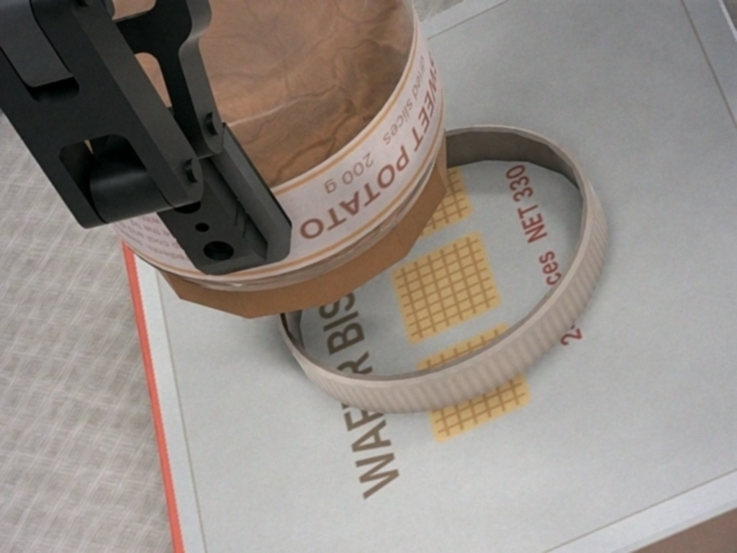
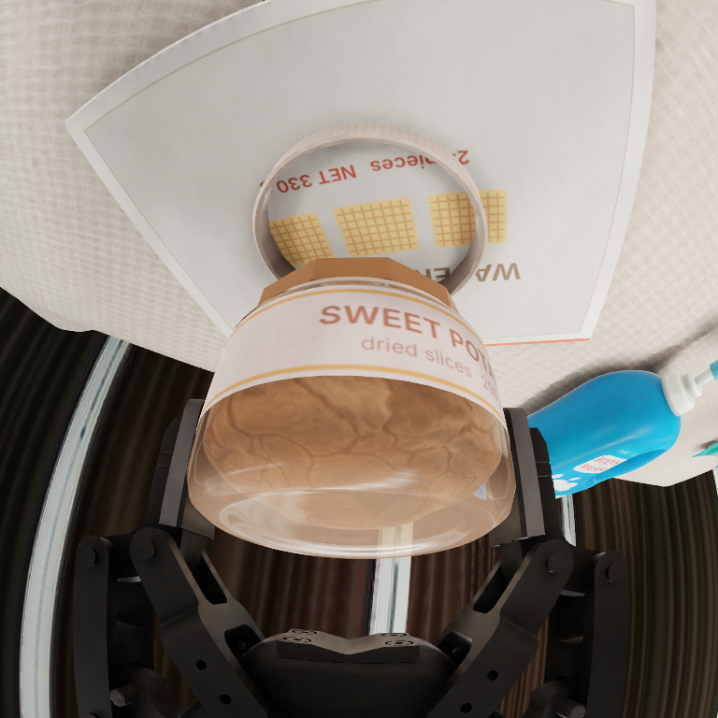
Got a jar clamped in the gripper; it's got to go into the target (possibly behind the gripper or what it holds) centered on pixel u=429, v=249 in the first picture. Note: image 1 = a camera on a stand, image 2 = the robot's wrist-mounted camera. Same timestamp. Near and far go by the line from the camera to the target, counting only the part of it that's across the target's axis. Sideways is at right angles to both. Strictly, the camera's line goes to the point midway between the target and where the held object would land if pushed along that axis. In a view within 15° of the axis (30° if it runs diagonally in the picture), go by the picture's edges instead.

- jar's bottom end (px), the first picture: [294, 190]
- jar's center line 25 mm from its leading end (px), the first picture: [261, 119]
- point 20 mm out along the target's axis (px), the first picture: [397, 192]
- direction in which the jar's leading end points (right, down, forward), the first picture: [0.27, 0.62, 0.73]
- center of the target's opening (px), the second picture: [367, 245]
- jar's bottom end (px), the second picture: [356, 349]
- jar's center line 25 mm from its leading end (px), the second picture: [354, 410]
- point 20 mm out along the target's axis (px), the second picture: [362, 284]
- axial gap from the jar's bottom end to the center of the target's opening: 28.3 mm
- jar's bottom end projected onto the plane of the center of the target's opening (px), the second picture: [364, 290]
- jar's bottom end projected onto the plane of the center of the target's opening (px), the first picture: [342, 269]
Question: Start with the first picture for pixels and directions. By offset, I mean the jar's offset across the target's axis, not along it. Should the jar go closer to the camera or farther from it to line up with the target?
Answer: Closer
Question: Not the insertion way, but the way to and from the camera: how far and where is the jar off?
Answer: 10.3 mm too far from the camera
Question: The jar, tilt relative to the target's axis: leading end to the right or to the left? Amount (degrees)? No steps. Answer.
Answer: 5° left
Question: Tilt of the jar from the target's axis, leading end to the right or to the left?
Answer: left
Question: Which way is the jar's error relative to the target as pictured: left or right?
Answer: Left
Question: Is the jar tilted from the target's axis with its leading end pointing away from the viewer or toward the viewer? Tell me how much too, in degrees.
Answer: 7° away
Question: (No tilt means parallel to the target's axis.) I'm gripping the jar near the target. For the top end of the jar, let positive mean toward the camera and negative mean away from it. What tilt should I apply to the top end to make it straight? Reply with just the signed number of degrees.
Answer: -7
